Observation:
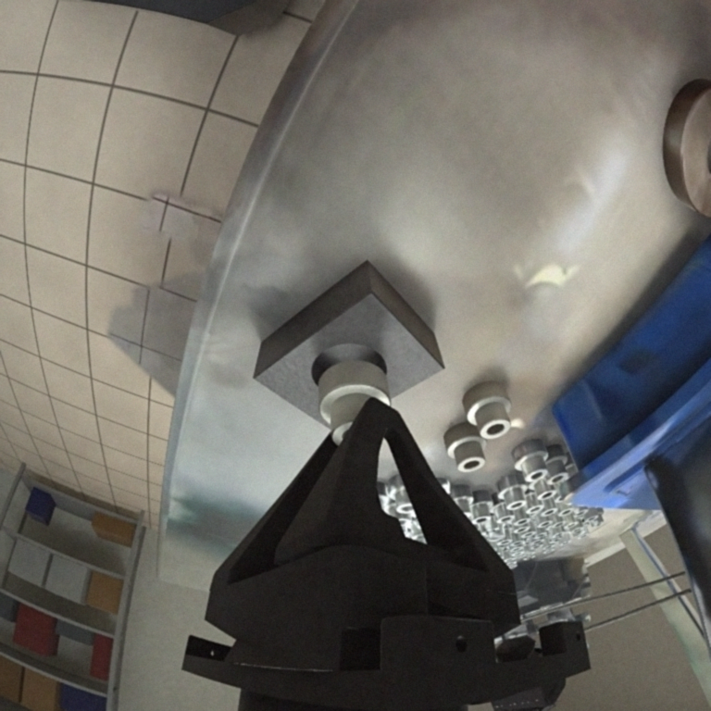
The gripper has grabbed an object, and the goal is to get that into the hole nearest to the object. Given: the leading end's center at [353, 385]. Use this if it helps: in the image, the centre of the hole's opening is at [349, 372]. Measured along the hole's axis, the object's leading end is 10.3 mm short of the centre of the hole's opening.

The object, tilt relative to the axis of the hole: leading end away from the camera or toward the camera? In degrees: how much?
0.0°
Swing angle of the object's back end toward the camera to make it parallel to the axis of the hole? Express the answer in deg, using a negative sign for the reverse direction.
0.0
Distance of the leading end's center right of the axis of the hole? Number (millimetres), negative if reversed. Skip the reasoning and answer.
1.5
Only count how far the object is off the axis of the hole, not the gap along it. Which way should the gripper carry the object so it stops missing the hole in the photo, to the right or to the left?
It should carry it to the left.
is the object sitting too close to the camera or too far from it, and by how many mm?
too close to the camera, 2.4 mm
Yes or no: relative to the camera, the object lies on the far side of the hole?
No
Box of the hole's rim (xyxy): [311, 343, 387, 397]
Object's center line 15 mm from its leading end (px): [355, 413]
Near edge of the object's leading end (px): [352, 360]
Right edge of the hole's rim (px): [387, 371]
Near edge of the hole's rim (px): [348, 343]
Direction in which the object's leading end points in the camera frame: [-0.07, -0.67, 0.74]
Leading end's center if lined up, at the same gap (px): [349, 389]
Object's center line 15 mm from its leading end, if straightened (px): [354, 413]
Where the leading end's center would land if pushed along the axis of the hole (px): [352, 368]
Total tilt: 1.6°
